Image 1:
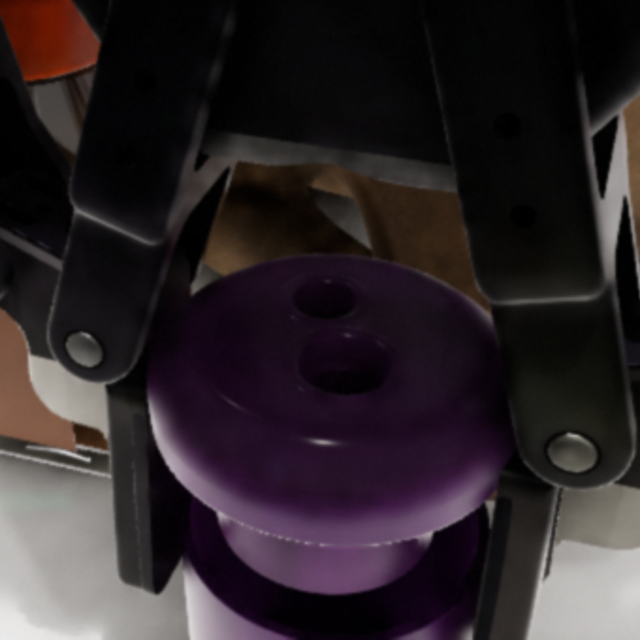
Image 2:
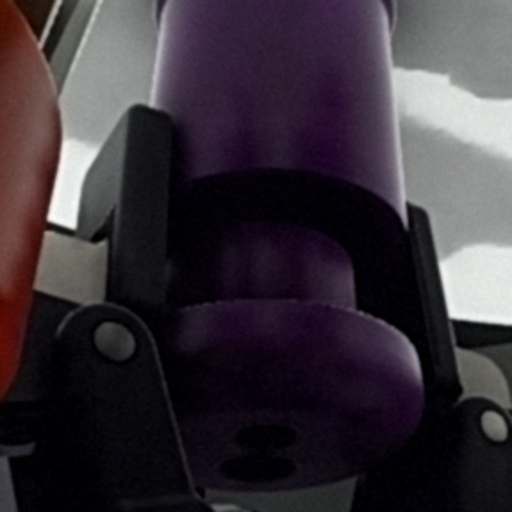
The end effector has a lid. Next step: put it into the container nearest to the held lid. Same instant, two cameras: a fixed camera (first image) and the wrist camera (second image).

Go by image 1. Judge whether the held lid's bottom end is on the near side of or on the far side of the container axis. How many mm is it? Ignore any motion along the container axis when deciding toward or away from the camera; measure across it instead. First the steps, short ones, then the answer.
Image 1: leading end at (324, 509), container at (331, 512)
Image 2: leading end at (259, 274), container at (270, 247)
Let g be the gap along the axis, d the offset away from image 1's camera, and s the offset to the right in image 1
s ≈ -1.0 mm
In image 1 it looks 0.3 mm out along the axis: 0.64 g + 0.77 d = 0.3
In image 2 it looks 4.3 mm out along the axis: 0.86 g - 0.49 d + 0.14 s = 4.3
Solving: g = 3.7 mm, d = -2.6 mm
So: Near side, 2.6 mm

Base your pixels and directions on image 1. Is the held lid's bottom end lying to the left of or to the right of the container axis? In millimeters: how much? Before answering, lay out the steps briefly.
Leading end at (324, 509), container at (331, 512)
Gap along the axis ≈ 3.7 mm
Pushed straight in, it lands at (323, 526)
Its miss has a component of 7.5 px left
Scale that way ≈ 7.32 px/mm
Offset = 7.5 / 7.32 = 1.0 mm
So: Left, 1.0 mm

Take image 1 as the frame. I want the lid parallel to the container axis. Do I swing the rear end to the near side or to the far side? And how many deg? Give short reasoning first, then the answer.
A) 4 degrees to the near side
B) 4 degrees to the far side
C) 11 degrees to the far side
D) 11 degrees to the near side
Leading end at (324, 509)
30 mm back along its center line: (335, 334)
If it were straight, that would be at (329, 345)
The difference has a component of 11.3 px to the far side
At about 5.56 px/mm, that's 11.3 / 5.56 = 2.0 mm
Its rear end leans asin(2.0 / 30) = 4° that way, so its leading end points to the near side
So: A
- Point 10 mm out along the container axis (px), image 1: (333, 463)
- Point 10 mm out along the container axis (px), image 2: (269, 304)
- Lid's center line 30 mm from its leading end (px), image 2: (261, 455)
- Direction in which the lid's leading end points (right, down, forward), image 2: [0.01, -0.71, 0.70]
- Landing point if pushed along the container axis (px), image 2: (259, 254)
